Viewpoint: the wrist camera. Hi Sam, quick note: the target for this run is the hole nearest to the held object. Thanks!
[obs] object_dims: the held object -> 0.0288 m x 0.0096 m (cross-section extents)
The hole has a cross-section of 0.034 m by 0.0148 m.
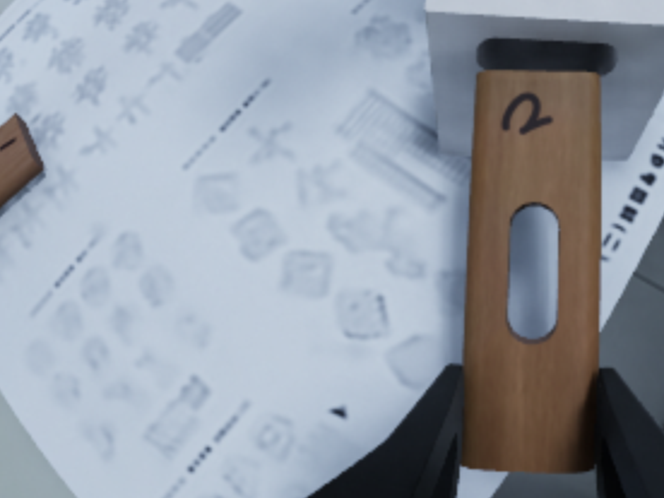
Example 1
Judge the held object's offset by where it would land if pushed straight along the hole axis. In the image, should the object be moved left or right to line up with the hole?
Right

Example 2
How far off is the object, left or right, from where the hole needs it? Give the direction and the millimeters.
2 mm left

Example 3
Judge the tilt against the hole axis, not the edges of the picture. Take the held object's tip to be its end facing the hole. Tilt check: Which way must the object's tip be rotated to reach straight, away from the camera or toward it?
The tip must be rotated 15° away from the camera.

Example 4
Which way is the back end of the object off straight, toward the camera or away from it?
Away from the camera, by 15°.

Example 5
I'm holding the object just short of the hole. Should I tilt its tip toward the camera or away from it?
Away from the camera.
